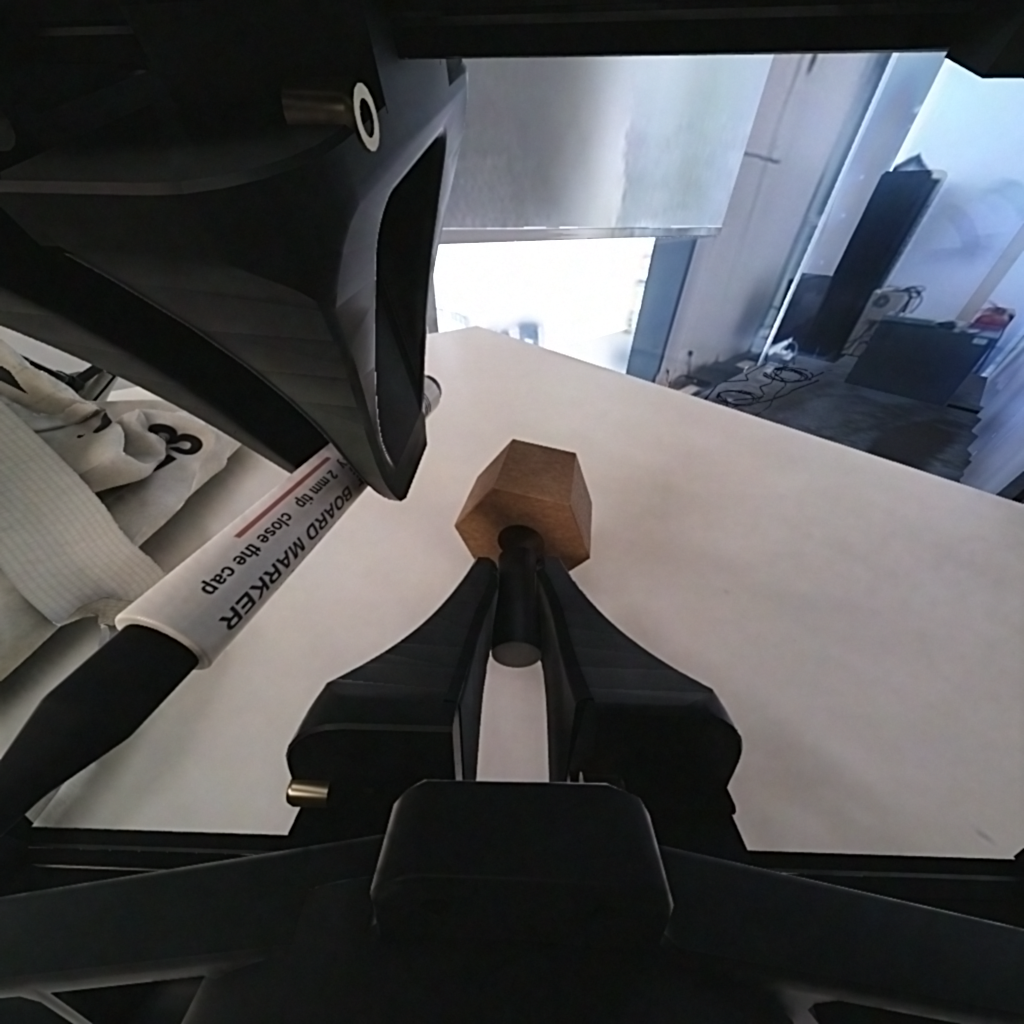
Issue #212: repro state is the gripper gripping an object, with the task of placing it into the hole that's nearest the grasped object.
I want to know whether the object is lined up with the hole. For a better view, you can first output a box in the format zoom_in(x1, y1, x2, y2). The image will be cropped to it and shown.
zoom_in(410, 500, 610, 700)
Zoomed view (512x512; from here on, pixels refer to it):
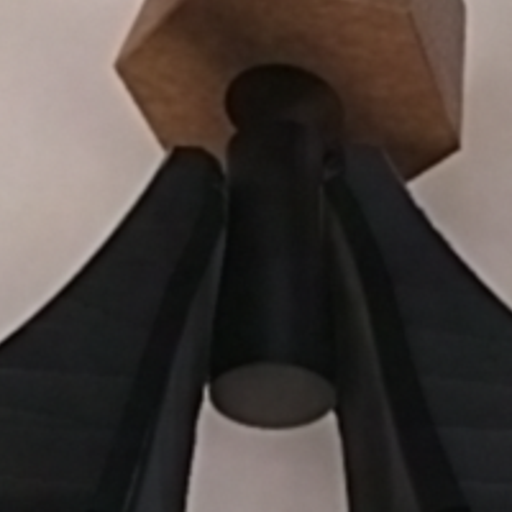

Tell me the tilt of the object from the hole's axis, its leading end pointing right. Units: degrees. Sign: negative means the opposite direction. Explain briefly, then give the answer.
Leading end at [277, 154]
30 mm back along its center line: [273, 352]
If it were straight, that would be at [230, 347]
The difference has a component of 42.9 px right
At about 8.94 px/mm, that's 42.9 / 8.94 = 4.8 mm
Its tail end leans asin(4.8 / 30) = 9° that way, so its leading end points left
So: -9

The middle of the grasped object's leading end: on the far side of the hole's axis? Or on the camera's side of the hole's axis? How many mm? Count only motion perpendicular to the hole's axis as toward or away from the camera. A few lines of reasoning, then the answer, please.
Leading end at [277, 154], hole at [284, 110]
Gap along the axis ≈ 3.1 mm
Pushed straight in, it lands at [281, 138]
Its miss has a component of 28.0 px away from the camera
Scale that way ≈ 5.12 px/mm
Offset = 28.0 / 5.12 = 5.5 mm
So: Far side, 5.5 mm

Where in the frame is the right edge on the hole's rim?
[344, 125]

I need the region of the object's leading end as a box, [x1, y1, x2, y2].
[224, 117, 330, 189]

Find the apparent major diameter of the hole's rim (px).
123 px

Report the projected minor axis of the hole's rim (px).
87 px

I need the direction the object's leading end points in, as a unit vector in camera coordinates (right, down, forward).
[0.03, -0.64, 0.77]

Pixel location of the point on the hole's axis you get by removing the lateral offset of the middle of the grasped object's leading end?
[280, 126]
